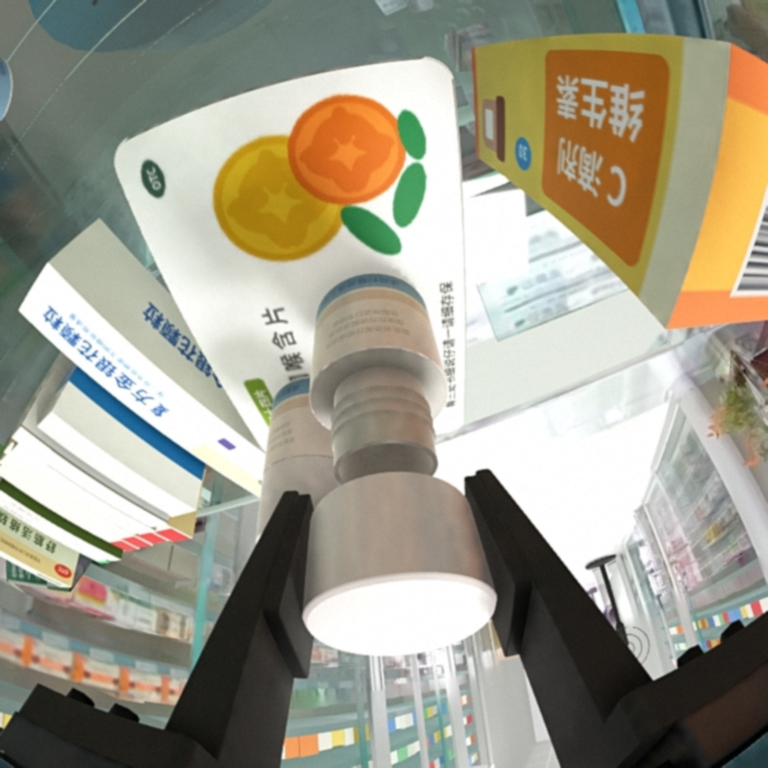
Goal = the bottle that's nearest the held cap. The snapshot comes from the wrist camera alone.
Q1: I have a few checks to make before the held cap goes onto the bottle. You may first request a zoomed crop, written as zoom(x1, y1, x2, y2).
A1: zoom(240, 430, 520, 710)
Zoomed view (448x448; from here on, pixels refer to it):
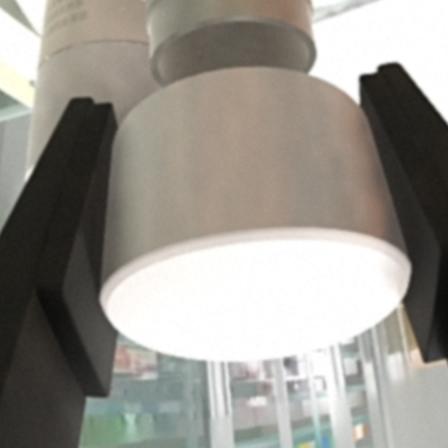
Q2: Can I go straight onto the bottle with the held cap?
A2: Not yet. Swing the held cap's rear end 15.6 degrees away from the viewer, pivoting on its leading end. Move the held cap 8.1 mm toward the viewer. Then slide it straight on.
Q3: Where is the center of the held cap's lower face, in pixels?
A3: [242, 158]
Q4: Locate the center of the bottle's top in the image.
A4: [234, 65]
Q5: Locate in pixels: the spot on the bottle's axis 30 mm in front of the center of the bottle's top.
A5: [252, 253]
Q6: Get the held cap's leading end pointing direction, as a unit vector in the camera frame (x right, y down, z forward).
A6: [-0.06, -0.50, 0.87]
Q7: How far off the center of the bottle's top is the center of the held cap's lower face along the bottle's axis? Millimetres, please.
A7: 12.5 mm
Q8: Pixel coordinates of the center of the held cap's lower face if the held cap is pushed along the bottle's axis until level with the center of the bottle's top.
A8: [236, 90]
